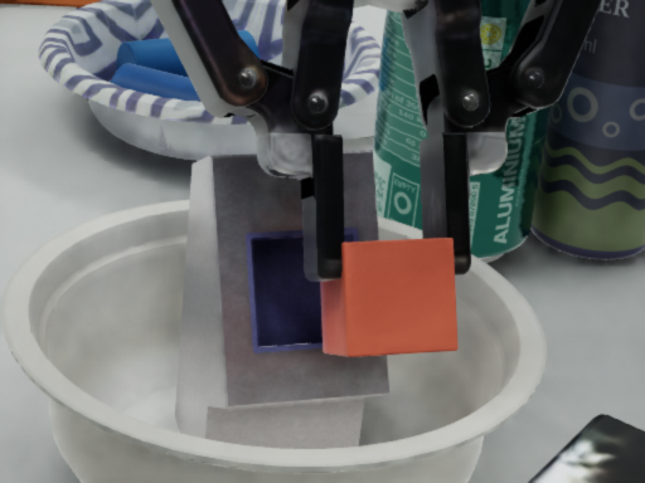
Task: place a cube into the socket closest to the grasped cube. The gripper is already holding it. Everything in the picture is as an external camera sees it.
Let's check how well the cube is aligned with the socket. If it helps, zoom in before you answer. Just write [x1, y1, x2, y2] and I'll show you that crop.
[190, 133, 540, 483]
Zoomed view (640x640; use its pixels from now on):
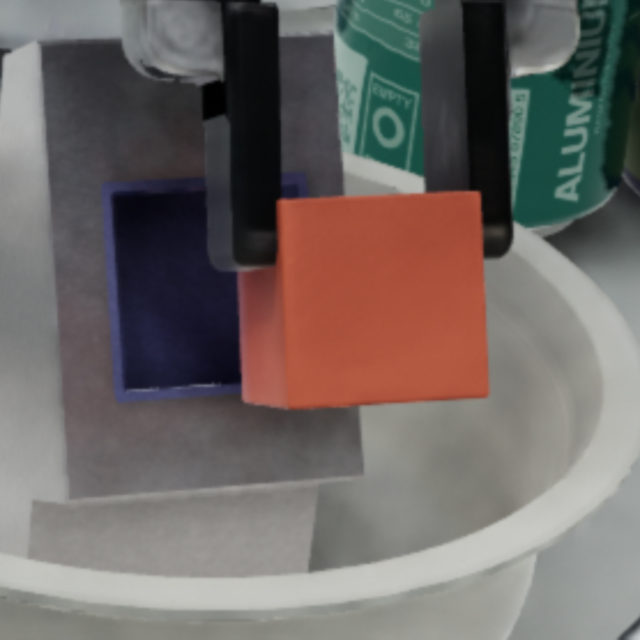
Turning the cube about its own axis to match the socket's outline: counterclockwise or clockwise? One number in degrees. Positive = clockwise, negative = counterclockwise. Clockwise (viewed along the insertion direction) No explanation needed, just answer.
-1
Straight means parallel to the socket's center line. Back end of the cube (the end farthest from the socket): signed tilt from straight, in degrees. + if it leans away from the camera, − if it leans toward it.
-5°
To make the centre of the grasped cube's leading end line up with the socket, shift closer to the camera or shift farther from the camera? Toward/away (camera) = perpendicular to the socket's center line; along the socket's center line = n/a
Closer
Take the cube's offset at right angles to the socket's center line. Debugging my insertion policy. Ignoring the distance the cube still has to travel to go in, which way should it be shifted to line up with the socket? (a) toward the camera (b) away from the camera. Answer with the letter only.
a
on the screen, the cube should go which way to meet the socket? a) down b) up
b
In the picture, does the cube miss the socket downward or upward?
It misses downward in the picture.
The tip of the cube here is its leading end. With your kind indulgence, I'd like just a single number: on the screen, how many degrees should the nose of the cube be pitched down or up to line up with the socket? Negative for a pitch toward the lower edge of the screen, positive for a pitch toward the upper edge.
-3°
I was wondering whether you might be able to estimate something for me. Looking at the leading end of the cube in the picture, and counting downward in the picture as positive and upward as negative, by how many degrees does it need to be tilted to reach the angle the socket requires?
+3°
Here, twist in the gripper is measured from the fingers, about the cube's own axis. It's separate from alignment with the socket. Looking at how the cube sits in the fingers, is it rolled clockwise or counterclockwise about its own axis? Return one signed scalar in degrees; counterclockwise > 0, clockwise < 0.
1
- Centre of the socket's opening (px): (211, 285)
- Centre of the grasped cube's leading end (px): (334, 299)
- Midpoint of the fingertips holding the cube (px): (362, 263)
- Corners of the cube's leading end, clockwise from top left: (234, 204), (424, 196), (432, 392), (242, 402)
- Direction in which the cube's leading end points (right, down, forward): [-0.22, 0.01, 0.98]
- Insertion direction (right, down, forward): [-0.30, 0.06, 0.95]
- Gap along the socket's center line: 19.8 mm
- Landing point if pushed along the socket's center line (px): (291, 303)
